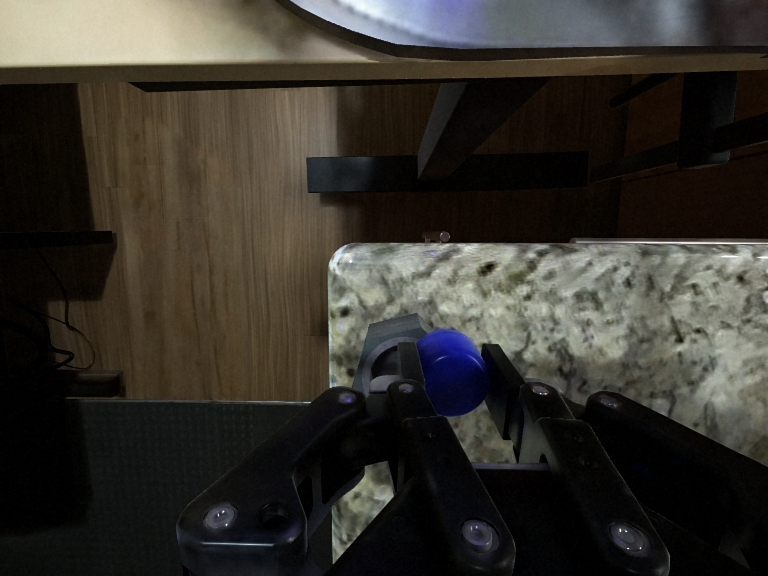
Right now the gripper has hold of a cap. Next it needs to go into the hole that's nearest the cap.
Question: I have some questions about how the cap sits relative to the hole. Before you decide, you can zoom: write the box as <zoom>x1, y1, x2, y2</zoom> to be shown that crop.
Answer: <zoom>330, 270, 550, 490</zoom>
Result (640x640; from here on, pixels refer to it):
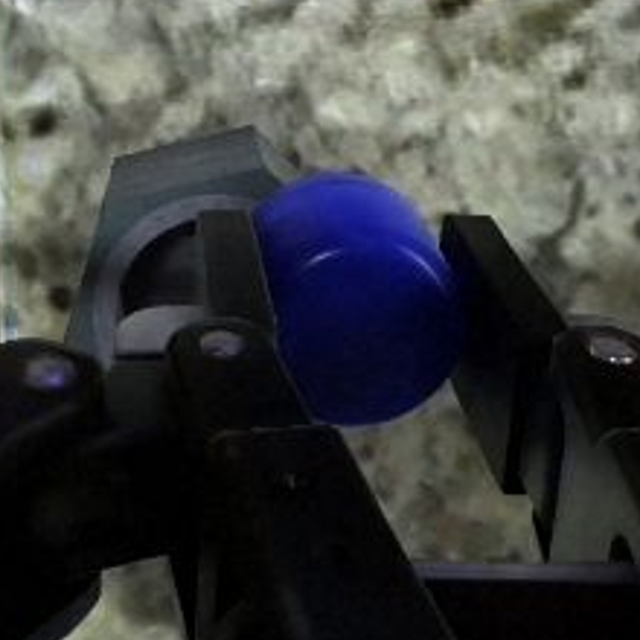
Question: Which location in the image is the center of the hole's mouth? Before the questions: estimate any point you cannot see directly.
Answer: (217, 316)
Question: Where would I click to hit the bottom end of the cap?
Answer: (332, 265)
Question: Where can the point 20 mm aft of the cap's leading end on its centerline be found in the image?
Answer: (356, 331)
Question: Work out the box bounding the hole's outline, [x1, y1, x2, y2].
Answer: [114, 216, 320, 413]
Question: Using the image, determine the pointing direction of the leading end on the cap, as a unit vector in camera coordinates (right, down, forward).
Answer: [-0.02, -0.26, 0.97]
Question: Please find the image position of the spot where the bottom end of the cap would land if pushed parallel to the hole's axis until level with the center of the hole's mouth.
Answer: (329, 257)
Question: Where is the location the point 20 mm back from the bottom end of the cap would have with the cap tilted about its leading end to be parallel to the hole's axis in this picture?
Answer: (351, 315)
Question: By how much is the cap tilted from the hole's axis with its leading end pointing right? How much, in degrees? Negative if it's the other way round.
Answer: -0.4
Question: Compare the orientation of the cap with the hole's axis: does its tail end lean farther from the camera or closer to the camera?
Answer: Farther
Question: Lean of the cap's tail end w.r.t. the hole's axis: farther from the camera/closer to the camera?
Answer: Farther
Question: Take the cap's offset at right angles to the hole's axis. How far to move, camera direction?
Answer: 5.3 mm away from the camera.
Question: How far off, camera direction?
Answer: 5.3 mm too close to the camera.
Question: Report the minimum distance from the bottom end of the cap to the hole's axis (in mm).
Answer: 19.6 mm
